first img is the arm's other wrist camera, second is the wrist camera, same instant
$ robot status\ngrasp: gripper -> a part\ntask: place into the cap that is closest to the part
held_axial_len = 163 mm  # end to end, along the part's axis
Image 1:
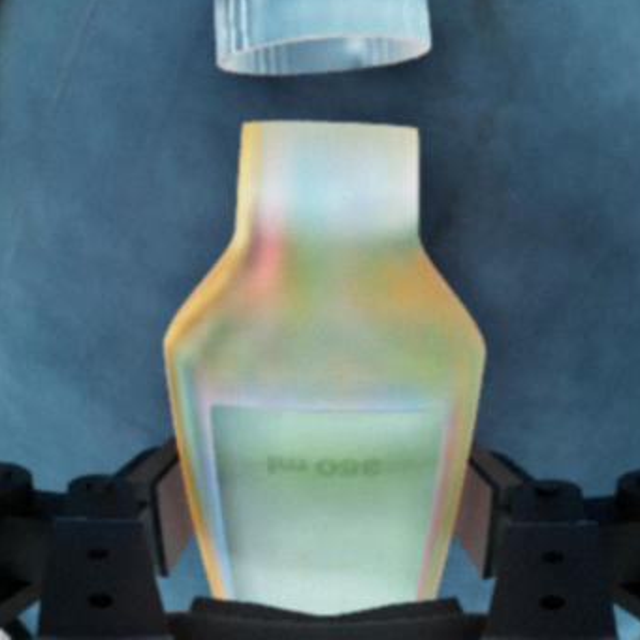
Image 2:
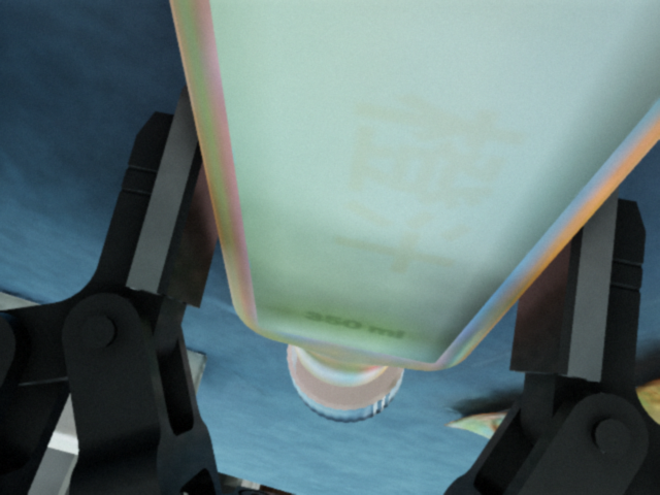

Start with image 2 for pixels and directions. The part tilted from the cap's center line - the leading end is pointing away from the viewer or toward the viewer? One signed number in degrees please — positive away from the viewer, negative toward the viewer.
3
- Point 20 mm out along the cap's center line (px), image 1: (333, 162)
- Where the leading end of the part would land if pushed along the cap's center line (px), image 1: (325, 57)
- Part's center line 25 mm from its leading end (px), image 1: (326, 255)
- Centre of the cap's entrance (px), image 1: (324, 57)
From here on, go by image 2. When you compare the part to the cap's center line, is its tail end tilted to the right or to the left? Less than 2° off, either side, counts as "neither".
Right
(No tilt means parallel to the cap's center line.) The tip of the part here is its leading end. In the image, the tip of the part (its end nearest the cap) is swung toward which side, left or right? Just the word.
left
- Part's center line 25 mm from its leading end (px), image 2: (353, 303)
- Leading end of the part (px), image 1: (330, 126)
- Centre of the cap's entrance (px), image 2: (346, 350)
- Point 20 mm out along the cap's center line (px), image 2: (344, 326)
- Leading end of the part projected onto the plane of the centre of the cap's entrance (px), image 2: (345, 351)
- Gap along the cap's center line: 13 mm
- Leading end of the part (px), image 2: (345, 335)
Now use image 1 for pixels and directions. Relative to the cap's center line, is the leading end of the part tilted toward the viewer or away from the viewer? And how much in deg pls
1° away
